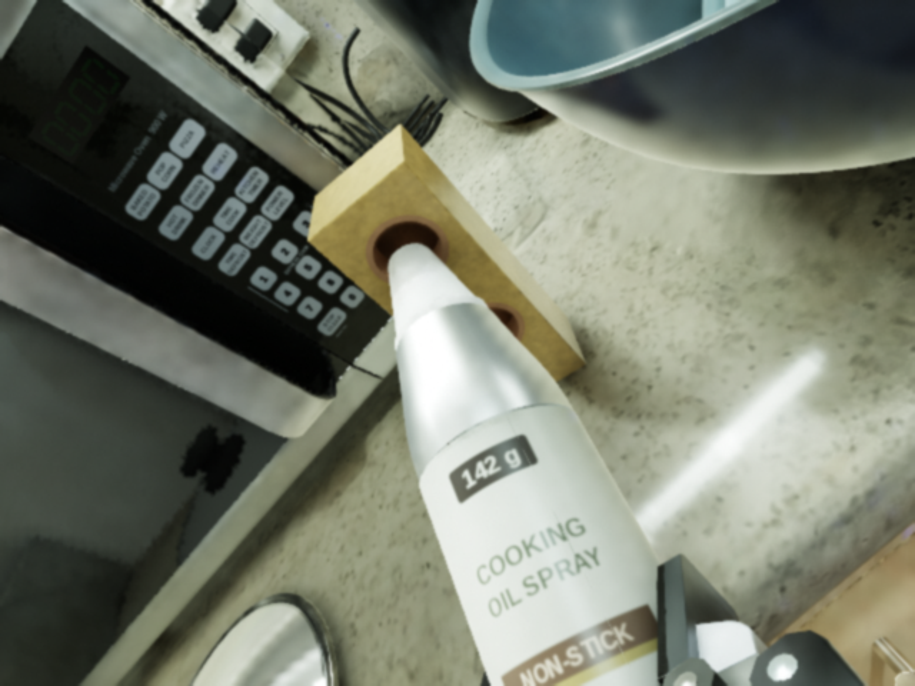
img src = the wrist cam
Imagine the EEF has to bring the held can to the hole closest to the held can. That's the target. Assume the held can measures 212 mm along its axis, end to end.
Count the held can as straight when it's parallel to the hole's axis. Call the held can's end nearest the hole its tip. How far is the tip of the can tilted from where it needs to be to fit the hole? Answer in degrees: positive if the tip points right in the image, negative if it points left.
-14.6°
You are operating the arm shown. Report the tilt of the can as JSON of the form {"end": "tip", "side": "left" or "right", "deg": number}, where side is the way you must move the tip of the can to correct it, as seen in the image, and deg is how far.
{"end": "tip", "side": "right", "deg": 14.6}
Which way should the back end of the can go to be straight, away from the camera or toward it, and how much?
Toward the camera, 13.8 degrees.
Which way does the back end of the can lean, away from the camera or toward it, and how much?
Away from the camera, 13.8 degrees.
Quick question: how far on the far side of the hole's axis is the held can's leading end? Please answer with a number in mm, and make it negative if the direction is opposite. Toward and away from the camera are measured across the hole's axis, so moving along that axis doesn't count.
0.4
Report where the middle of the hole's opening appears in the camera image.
(407, 252)
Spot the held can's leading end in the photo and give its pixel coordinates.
(408, 257)
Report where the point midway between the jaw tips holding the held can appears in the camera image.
(602, 631)
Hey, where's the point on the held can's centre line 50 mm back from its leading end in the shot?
(452, 353)
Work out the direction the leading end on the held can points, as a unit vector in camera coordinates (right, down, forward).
[-0.35, -0.75, 0.56]
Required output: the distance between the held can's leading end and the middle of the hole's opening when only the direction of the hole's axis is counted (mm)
3.2 mm
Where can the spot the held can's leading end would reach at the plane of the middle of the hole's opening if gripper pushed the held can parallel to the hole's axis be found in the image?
(408, 253)
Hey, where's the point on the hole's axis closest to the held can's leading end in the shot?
(408, 256)
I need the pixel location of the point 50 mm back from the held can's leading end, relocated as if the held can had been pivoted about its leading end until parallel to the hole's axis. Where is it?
(414, 335)
